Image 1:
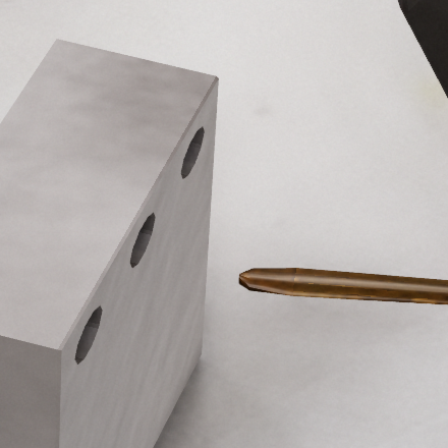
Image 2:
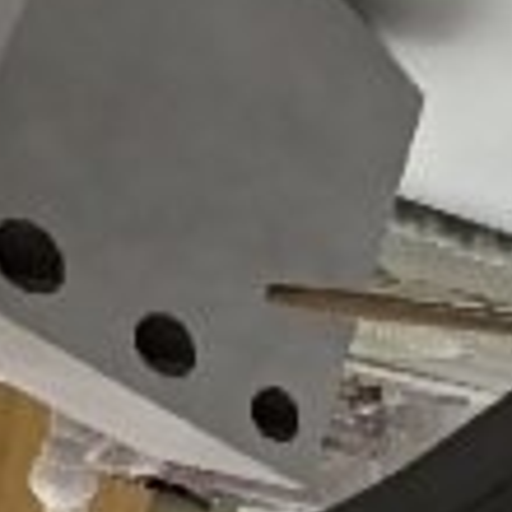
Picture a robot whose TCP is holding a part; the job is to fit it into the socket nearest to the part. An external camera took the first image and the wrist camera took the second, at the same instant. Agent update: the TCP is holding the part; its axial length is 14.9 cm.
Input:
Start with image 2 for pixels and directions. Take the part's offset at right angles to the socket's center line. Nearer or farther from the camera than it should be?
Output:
nearer
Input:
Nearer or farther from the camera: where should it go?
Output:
farther
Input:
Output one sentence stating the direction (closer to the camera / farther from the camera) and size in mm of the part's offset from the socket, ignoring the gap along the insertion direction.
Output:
The part is 2.2 mm closer to the camera.
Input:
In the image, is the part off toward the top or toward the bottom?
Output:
Top
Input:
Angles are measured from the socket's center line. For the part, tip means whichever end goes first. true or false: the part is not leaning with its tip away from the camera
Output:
false
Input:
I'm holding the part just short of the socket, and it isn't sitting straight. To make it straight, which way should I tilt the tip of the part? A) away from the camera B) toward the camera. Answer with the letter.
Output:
B
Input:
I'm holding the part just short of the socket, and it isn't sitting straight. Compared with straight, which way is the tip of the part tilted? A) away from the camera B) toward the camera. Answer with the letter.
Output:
A
